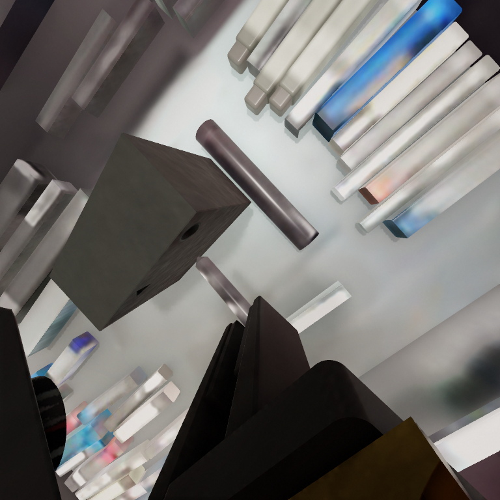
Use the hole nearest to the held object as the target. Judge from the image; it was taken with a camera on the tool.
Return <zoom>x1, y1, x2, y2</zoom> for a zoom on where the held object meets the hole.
<zoom>130, 160, 260, 290</zoom>
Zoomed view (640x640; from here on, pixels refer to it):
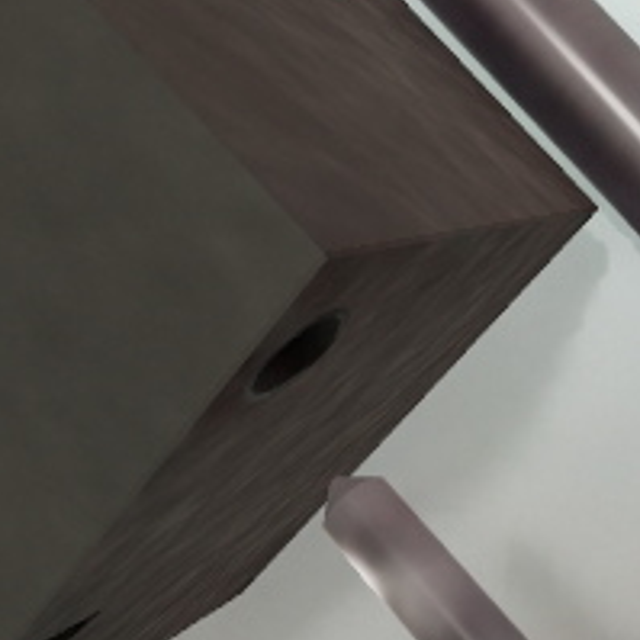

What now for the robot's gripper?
Swing the held object's rear end 13 deg away from the camera, pivoting on its leading end. Shift the held object 6 mm right and 2 mm towards the camera. Then slide it straight in.
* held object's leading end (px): [334, 480]
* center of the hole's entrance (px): [296, 355]
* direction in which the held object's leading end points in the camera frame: [-0.67, -0.70, 0.24]
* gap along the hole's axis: 12 mm
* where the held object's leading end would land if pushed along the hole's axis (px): [256, 396]
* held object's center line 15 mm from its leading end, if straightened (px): [434, 588]
